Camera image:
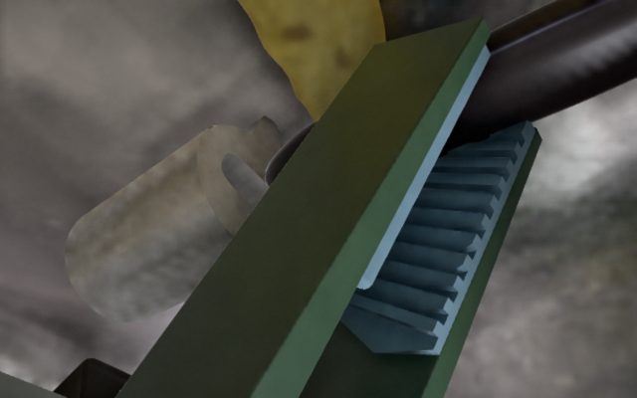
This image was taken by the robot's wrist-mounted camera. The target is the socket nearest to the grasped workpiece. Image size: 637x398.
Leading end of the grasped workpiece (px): (273, 185)
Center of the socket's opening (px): (253, 188)
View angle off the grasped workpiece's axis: 54°
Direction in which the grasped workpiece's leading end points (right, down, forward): [-0.79, 0.32, 0.52]
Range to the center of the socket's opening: 11.0 cm
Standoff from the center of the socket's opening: 2.4 mm
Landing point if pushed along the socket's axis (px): (265, 189)
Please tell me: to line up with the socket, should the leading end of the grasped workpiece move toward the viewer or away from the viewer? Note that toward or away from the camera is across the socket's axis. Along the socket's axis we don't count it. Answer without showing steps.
Toward
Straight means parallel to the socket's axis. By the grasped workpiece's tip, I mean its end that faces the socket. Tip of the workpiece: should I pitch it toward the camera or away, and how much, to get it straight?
Toward, 5°
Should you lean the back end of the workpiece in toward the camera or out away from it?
away
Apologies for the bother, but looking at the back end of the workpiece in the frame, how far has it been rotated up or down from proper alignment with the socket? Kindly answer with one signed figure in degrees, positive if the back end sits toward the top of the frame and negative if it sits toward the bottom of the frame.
-4°
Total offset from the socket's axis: 4.9 mm
